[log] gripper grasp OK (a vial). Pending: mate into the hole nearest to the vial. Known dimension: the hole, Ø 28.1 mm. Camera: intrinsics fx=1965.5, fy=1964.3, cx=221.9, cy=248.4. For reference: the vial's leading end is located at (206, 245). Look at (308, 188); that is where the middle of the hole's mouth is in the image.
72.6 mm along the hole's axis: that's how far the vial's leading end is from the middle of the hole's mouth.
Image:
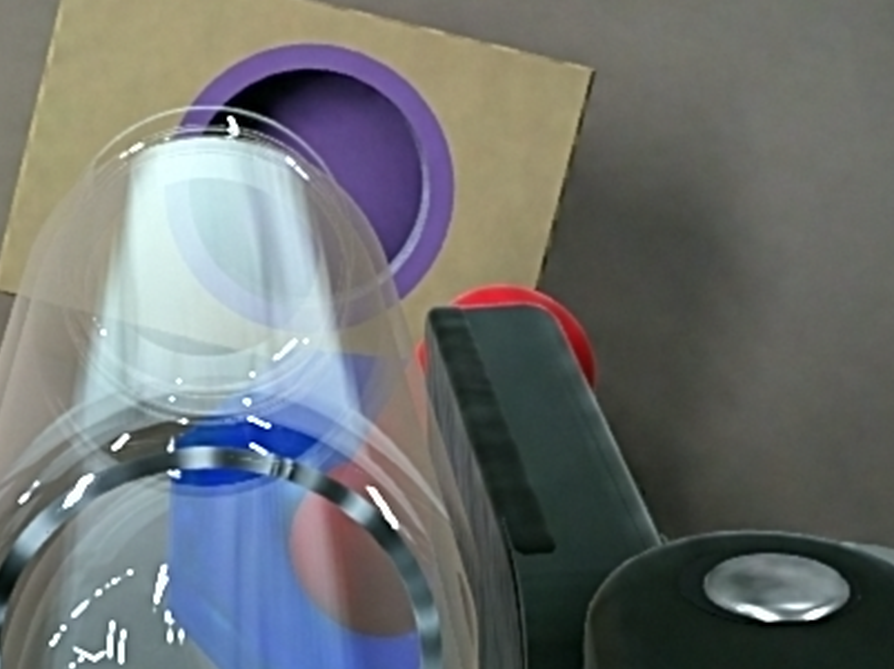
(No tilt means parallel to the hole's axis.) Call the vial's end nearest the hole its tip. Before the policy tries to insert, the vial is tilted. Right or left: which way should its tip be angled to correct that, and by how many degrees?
Right, 3 degrees
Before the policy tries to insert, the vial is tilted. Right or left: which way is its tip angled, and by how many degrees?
Left, 3 degrees
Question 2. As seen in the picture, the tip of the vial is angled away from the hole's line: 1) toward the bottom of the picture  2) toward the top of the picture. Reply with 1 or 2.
2
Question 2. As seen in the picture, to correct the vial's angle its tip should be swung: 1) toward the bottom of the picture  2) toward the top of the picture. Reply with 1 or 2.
1
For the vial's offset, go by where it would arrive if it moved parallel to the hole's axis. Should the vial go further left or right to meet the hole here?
right
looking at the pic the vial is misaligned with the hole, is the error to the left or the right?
to the left
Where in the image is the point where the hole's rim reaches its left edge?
(188, 188)
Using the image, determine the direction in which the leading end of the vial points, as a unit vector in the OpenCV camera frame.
[-0.01, -0.27, 0.96]
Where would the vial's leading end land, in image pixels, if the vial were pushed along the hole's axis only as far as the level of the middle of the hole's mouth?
(241, 205)
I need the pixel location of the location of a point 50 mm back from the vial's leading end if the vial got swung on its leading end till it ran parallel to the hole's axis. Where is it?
(155, 303)
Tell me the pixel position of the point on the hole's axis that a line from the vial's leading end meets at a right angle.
(304, 221)
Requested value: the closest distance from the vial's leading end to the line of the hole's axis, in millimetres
8.1 mm
